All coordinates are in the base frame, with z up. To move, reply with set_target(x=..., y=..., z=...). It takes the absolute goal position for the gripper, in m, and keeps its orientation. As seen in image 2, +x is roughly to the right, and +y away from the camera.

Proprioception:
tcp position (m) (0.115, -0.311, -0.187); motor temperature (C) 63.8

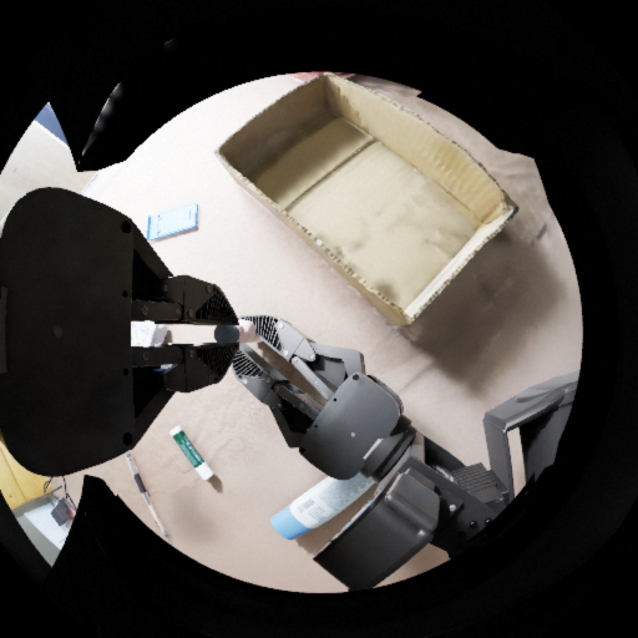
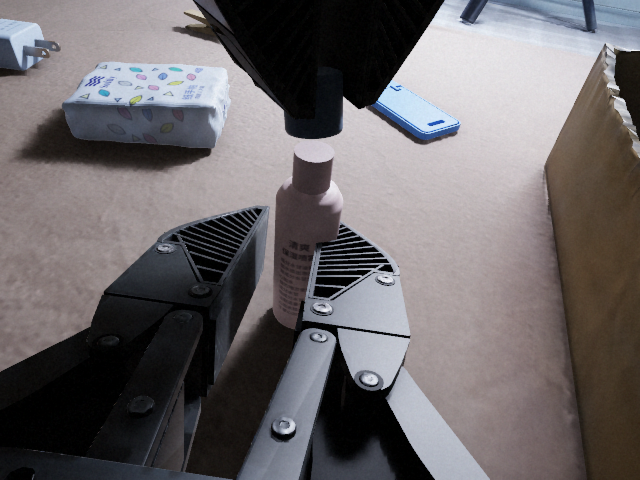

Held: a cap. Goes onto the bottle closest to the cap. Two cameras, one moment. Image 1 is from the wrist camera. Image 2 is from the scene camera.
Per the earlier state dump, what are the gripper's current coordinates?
(0.115, -0.311, -0.187)

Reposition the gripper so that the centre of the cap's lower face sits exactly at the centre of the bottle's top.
set_target(x=0.116, y=-0.307, z=-0.195)

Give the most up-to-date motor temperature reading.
63.8 C
